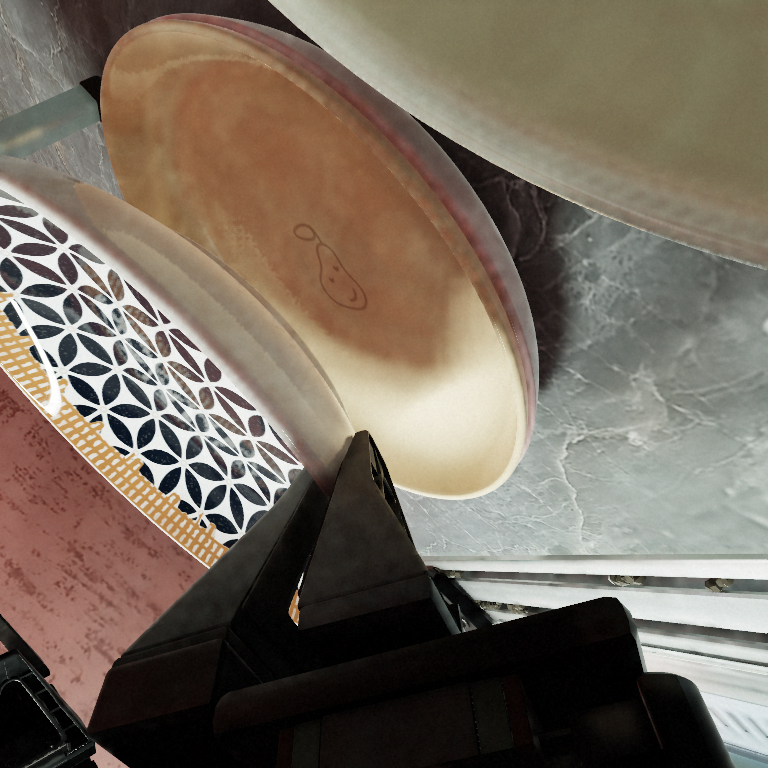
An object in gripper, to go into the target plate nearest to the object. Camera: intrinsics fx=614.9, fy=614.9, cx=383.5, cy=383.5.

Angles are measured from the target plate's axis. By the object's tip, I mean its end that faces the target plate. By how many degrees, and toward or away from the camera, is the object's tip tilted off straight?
5 degrees, away from the camera.
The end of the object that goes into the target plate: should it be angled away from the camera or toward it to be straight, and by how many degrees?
Toward the camera, 5°
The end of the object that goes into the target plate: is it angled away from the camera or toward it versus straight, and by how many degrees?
Away from the camera, 5°
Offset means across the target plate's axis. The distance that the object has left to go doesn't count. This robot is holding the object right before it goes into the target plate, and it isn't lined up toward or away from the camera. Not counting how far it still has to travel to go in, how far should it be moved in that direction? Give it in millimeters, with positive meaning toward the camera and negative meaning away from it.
+11.8 mm
